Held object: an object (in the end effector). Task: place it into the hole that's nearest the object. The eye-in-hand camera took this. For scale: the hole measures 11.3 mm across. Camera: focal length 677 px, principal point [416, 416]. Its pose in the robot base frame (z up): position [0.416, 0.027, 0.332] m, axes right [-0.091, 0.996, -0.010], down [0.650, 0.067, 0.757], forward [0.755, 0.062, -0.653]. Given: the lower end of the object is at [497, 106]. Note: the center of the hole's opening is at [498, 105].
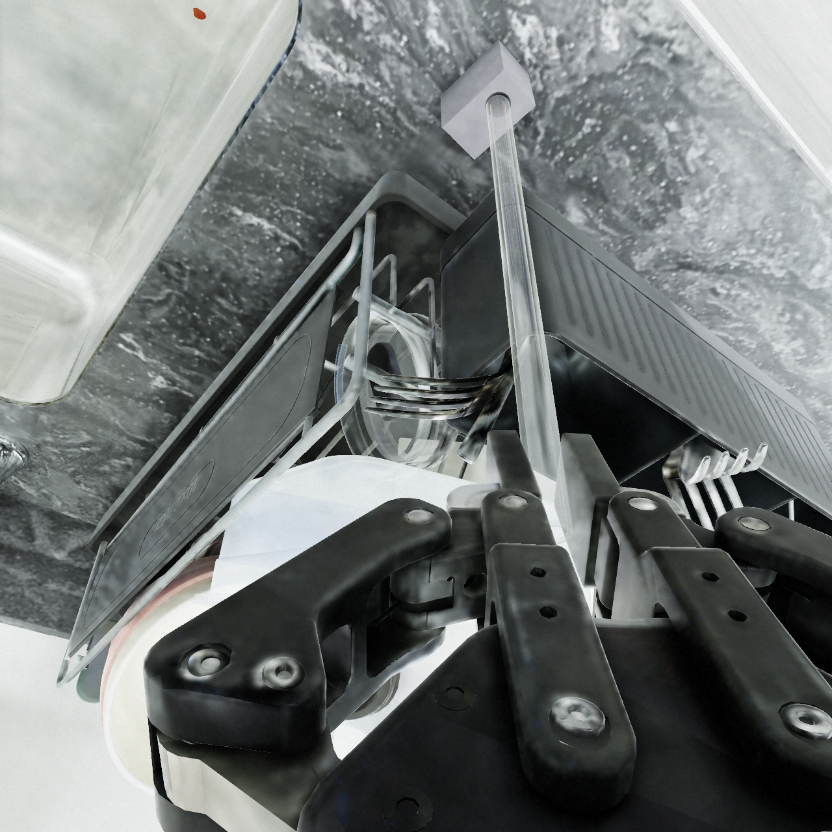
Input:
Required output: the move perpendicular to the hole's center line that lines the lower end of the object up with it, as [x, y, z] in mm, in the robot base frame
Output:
[4.0, 1.6, 0.0]

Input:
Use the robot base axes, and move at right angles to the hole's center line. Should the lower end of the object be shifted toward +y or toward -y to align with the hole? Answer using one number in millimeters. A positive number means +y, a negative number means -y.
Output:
2

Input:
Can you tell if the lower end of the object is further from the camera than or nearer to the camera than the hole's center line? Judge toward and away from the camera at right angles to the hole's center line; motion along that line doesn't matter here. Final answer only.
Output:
Nearer

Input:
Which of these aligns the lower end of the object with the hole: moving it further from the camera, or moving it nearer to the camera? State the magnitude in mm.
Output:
Further, 4 mm

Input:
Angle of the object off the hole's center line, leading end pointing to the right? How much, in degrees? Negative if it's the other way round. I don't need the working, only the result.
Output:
1

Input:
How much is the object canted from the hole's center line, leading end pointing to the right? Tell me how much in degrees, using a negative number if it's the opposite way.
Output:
1

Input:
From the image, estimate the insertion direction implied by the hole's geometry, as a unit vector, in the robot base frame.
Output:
[0.00, 0.00, -1.00]

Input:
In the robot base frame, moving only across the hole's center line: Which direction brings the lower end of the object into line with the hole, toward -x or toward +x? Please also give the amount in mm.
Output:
+x, 4 mm

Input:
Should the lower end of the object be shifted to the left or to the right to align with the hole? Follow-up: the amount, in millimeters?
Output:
0 mm

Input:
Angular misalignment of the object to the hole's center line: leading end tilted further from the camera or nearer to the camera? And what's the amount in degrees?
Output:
Nearer, 1°

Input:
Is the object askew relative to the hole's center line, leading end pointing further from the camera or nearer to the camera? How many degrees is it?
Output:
Nearer, 1°

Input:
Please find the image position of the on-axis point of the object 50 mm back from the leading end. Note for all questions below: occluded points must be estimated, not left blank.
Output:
[505, 168]

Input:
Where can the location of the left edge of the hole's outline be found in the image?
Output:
[485, 108]

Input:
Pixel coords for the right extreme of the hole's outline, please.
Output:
[510, 102]

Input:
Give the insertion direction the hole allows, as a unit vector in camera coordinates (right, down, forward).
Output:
[0.01, -0.76, 0.65]

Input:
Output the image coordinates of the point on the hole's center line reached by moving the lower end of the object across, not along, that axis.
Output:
[499, 116]

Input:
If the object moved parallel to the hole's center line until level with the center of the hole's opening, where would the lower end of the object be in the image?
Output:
[496, 95]

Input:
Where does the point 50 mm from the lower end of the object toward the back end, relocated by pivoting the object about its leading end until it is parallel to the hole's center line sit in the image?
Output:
[506, 167]

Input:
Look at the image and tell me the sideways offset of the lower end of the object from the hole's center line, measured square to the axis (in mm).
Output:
4 mm
